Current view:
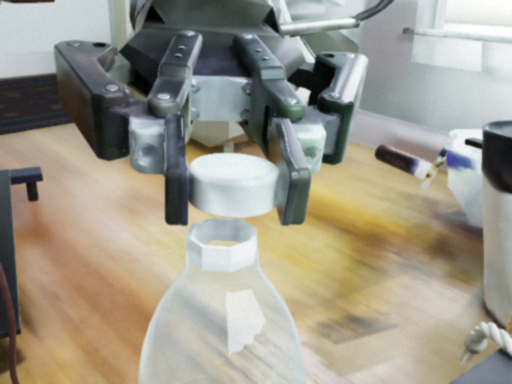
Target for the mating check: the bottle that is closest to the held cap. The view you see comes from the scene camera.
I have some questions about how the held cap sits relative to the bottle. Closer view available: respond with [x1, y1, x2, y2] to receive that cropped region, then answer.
[190, 140, 340, 290]
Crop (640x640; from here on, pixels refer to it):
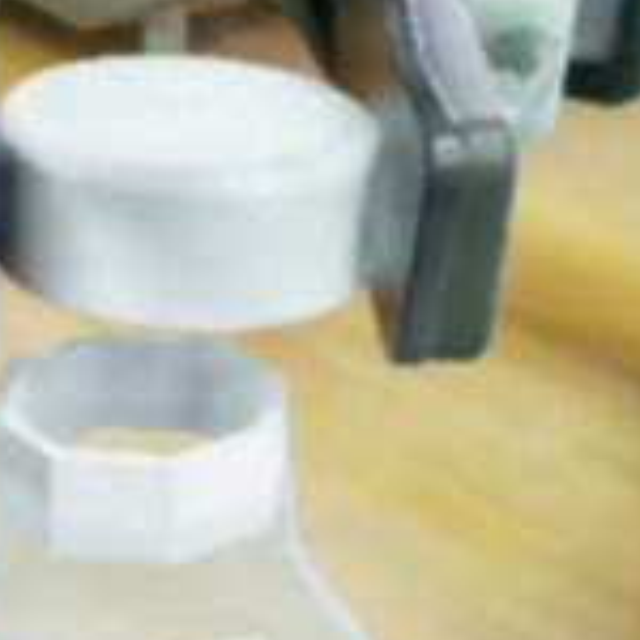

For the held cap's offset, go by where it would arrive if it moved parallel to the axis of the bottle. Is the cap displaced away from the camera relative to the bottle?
Yes

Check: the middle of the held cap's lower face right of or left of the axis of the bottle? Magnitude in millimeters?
3.5 mm right

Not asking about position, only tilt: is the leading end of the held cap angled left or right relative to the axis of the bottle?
left

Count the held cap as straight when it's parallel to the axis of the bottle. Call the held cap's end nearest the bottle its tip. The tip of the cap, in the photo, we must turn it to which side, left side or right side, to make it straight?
right

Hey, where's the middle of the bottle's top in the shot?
(137, 393)

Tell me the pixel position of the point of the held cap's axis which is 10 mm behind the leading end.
(190, 133)

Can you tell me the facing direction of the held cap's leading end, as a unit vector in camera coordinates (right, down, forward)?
[-0.08, 0.93, 0.36]

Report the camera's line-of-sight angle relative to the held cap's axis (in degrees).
68

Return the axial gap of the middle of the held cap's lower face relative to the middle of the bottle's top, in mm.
10.6

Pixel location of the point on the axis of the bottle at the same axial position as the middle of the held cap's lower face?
(136, 268)

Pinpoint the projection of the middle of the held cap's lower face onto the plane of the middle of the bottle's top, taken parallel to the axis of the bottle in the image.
(181, 377)

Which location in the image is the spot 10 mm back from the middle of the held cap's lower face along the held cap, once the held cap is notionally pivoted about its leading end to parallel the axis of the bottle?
(182, 133)

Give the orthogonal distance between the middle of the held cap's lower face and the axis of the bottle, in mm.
4.4

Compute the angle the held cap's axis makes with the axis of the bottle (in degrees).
4
